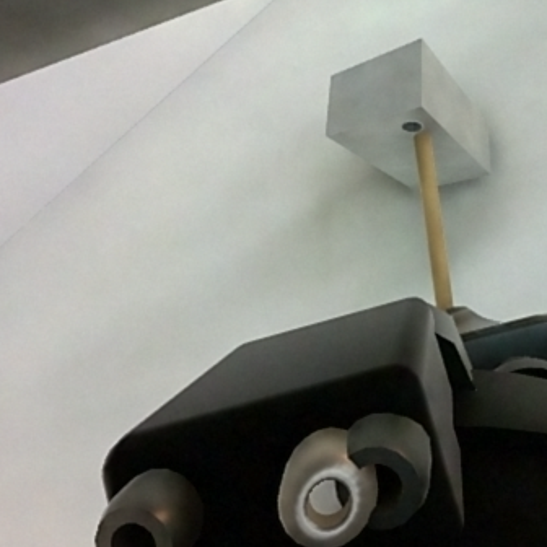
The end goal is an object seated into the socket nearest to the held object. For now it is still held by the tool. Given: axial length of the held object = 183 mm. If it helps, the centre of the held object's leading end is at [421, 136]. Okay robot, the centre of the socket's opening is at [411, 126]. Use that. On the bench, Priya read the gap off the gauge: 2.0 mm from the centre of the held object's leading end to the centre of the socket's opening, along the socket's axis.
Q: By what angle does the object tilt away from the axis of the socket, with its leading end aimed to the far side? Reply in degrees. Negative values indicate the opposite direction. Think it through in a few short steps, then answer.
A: If it were straight, the object would be seen about 61° from end-on
It's seen about 61° from end-on
Its back end leans 61 - 61 = 0°
So: 0

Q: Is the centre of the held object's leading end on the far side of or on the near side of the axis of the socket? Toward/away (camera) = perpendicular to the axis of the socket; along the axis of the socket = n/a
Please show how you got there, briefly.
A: Leading end at [421, 136], socket at [411, 126]
Gap along the axis ≈ 2.0 mm
Pushed straight in, it lands at [421, 132]
Its miss has a component of 5.1 px to the far side
Scale that way ≈ 1.32 px/mm
Offset = 5.1 / 1.32 = 3.9 mm
So: far side

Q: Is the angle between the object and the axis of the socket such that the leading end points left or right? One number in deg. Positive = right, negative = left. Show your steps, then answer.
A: Leading end at [421, 136]
50 mm back along its center line: [439, 264]
If it were straight, that would be at [421, 266]
The difference has a component of 17.3 px right
At about 2.91 px/mm, that's 17.3 / 2.91 = 5.9 mm
Its back end leans asin(5.9 / 50) = 7° that way, so its leading end points left
So: -7

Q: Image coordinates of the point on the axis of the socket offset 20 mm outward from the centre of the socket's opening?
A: [411, 175]
